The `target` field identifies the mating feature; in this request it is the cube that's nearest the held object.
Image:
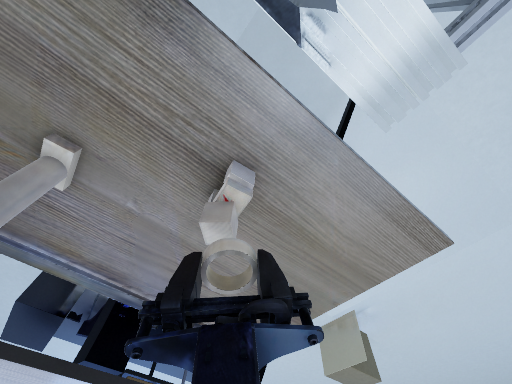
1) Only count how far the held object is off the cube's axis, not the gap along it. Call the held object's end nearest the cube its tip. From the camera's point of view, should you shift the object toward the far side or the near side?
The far side
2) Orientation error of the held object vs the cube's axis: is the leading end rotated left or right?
left
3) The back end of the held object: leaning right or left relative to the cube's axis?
right
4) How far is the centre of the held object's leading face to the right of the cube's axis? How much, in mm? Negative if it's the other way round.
+14.6
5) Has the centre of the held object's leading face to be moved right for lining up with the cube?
no
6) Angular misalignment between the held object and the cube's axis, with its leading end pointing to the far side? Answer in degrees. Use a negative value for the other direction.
+12
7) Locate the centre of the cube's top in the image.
(217, 233)
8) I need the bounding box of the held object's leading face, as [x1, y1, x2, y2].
[202, 237, 256, 280]
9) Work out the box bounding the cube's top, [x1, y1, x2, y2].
[198, 221, 235, 245]
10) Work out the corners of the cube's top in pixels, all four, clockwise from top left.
(198, 222), (230, 221), (235, 244), (204, 245)
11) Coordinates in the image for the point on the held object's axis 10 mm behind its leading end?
(229, 268)
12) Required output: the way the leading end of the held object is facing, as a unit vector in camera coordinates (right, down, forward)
[-0.09, -0.39, 0.91]
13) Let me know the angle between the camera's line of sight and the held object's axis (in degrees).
38
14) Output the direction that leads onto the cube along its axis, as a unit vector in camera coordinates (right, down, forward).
[0.04, -0.56, 0.83]
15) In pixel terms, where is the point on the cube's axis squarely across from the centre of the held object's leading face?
(209, 266)
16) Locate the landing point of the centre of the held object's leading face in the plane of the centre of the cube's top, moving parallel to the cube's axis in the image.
(235, 227)
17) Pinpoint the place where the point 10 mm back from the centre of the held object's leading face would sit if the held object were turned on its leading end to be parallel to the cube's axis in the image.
(227, 270)
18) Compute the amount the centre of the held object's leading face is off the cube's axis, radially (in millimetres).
19.3
